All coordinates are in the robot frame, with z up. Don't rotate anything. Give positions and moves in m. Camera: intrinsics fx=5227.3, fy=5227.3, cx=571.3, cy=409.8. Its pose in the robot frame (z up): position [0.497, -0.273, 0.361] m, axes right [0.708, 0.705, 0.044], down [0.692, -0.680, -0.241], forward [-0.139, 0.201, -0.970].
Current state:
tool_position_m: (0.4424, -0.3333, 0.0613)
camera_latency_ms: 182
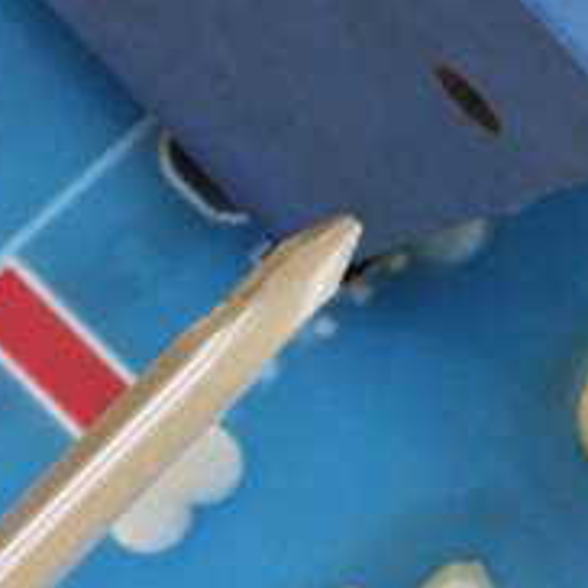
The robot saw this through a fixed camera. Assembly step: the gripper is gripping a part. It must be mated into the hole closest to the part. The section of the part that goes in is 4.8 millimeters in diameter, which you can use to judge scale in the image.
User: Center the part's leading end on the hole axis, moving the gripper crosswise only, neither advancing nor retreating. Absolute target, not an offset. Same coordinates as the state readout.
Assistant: (0.4410, -0.3333, 0.0572)

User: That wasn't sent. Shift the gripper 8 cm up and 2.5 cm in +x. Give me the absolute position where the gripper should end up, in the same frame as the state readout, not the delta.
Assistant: (0.4674, -0.3333, 0.1413)
